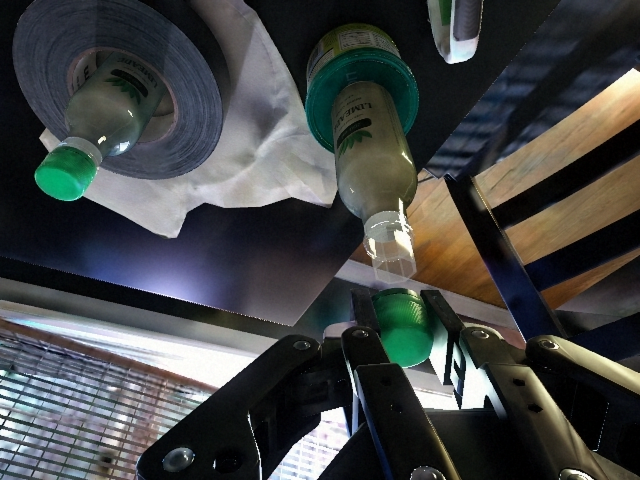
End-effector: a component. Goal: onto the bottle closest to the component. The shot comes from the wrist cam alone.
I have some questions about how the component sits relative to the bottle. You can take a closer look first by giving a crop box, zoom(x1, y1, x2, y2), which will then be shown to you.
zoom(330, 210, 500, 380)
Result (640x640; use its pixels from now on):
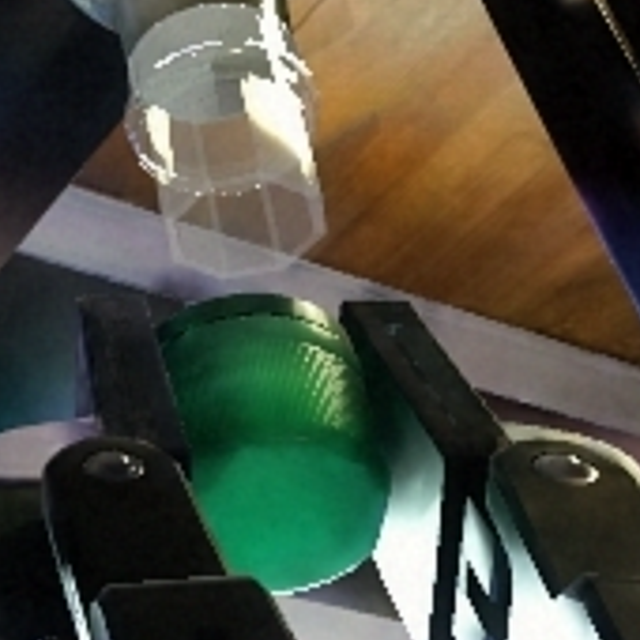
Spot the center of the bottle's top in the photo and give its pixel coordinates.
(245, 227)
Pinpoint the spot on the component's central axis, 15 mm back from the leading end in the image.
(263, 477)
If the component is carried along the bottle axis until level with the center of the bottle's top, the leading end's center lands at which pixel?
(214, 220)
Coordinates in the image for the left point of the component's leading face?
(132, 393)
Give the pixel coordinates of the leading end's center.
(243, 375)
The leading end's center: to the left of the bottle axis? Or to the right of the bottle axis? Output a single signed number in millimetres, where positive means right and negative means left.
-3.5
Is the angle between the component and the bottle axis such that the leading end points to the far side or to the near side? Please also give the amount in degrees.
11 degrees to the far side
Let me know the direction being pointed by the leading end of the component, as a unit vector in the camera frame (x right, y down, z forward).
[0.01, -0.57, 0.82]
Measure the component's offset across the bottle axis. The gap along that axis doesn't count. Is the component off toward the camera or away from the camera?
toward the camera
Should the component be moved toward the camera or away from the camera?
away from the camera
